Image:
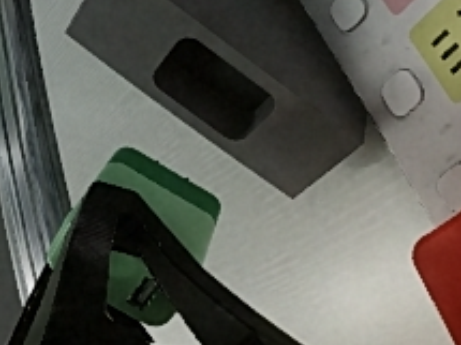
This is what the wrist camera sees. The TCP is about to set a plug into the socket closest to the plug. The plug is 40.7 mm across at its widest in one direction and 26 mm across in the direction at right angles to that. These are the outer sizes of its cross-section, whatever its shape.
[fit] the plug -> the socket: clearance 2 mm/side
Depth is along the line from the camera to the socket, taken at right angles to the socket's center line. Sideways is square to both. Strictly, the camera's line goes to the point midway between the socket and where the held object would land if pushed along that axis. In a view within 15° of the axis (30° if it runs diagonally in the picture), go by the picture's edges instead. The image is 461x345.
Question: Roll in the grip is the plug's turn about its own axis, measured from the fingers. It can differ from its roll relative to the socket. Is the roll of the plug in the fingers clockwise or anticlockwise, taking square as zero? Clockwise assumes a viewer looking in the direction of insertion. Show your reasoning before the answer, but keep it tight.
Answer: Across its leading end, its midline runs from [153, 164] to [186, 183]
Square in the fingers, that would run from [153, 163] to [185, 184]
So it's rolled about 2° anticlockwise
Answer: Anticlockwise
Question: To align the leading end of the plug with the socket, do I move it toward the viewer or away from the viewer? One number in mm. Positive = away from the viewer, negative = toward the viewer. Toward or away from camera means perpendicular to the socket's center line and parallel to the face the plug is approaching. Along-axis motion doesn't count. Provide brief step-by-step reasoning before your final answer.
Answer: Leading end at [169, 174], socket at [212, 91]
Gap along the axis ≈ 27.8 mm
Pushed straight in, it lands at [193, 129]
Its miss has a component of 42.0 px away from the viewer
Scale that way ≈ 1.92 px/mm
Offset = 42.0 / 1.92 = 21.9 mm
Answer: -21.9
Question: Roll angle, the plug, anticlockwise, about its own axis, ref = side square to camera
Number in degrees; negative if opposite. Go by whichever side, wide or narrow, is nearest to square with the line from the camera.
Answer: -5
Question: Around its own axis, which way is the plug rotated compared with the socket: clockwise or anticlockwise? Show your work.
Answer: Across its leading end, its midline runs from [153, 164] to [186, 183]
Matched to the socket, that would run from [154, 162] to [184, 185]
So it's rolled about 8° anticlockwise
Answer: Anticlockwise
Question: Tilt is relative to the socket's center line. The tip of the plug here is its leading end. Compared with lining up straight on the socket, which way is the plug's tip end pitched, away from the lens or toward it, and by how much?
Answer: Away from the lens, 15°
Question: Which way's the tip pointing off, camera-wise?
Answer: Away from the camera.
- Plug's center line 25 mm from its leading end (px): [151, 209]
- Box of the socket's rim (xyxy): [147, 31, 282, 145]
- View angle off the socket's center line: 39 deg
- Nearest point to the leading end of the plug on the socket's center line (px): [189, 136]
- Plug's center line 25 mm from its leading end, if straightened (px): [144, 221]
